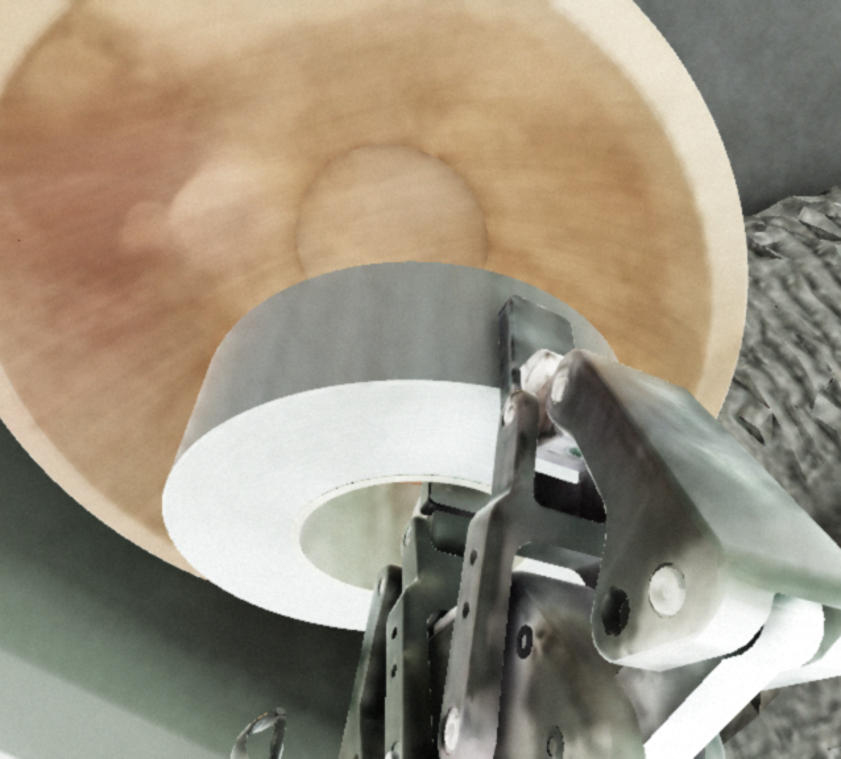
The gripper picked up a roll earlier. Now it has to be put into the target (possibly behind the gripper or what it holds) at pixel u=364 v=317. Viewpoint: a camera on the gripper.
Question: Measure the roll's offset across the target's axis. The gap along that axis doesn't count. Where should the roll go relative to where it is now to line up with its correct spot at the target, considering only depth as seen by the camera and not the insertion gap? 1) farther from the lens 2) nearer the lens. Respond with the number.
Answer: 2

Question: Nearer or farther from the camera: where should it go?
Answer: nearer

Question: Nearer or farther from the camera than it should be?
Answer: farther

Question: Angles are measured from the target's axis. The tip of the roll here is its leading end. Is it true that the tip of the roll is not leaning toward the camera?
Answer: No

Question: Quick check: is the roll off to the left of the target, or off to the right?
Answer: It's off to the right.

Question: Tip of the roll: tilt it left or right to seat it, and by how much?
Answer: Right by 7.1°

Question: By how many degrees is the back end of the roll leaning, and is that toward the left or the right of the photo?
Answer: 7.1°, toward the right.

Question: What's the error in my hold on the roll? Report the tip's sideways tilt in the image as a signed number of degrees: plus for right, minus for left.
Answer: -7.1°
